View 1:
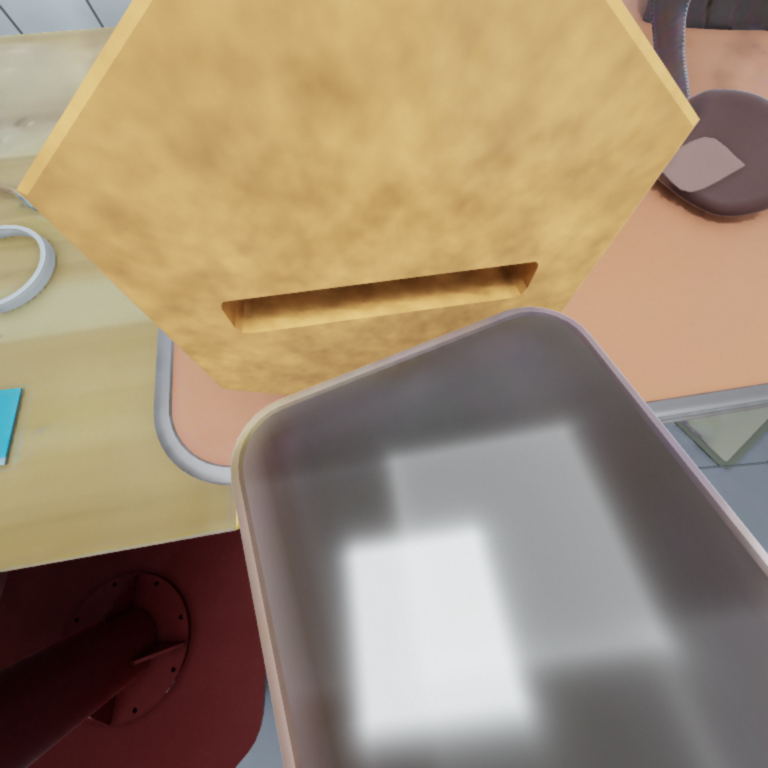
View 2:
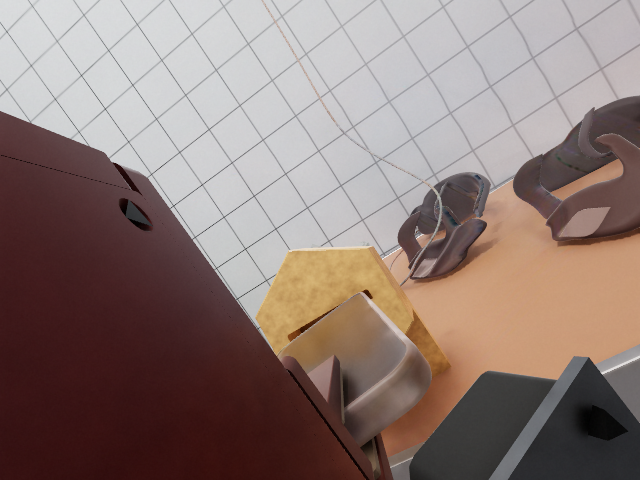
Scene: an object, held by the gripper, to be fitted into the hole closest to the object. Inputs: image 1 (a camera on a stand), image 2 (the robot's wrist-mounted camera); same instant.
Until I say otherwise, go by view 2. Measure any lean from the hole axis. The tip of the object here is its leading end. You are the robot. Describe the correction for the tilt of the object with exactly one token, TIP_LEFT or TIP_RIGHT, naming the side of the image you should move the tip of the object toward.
TIP_RIGHT
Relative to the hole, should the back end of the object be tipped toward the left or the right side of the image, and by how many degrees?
Toward the left side, 13 degrees
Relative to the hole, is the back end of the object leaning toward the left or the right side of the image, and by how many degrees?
Toward the right side, 13 degrees
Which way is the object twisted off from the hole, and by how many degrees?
Counterclockwise, 5°
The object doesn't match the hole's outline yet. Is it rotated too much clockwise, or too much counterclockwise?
It's rotated too much counterclockwise.
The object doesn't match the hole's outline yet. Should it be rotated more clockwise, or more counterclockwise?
It should be rotated more clockwise.
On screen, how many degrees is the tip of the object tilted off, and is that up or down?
3°, down
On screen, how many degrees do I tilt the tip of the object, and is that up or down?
3°, up
